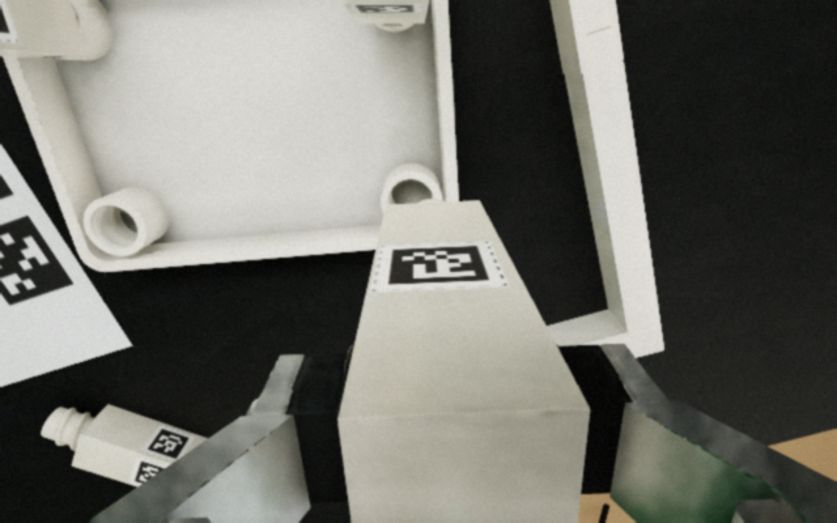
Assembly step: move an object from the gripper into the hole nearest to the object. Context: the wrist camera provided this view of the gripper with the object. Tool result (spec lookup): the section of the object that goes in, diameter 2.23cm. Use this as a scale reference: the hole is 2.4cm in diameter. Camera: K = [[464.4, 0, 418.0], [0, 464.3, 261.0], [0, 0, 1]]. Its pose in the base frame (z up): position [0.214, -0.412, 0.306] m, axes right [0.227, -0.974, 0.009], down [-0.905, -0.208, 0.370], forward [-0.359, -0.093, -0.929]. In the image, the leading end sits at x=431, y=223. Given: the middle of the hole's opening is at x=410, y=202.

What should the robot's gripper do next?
Move the object 8.4 mm left and 9.4 mm down in the image. Then push it straight in.
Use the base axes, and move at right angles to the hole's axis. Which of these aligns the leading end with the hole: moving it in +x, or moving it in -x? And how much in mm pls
-x, 11.1 mm
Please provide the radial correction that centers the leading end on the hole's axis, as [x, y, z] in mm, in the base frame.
[-11.1, 6.1, 0.0]
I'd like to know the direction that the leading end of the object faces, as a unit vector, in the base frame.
[0.00, 0.00, -1.00]
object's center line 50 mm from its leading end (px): x=437, y=276
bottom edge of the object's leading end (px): x=431, y=248
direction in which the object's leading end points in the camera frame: [-0.01, -0.37, 0.93]
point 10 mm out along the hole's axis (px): x=410, y=207
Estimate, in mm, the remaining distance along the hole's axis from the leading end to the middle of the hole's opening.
Unclear when looking along the axis: about 47 to 73 mm. A look from the side would settle it.
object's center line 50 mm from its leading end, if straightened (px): x=437, y=276
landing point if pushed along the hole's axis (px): x=426, y=184
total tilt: 0°
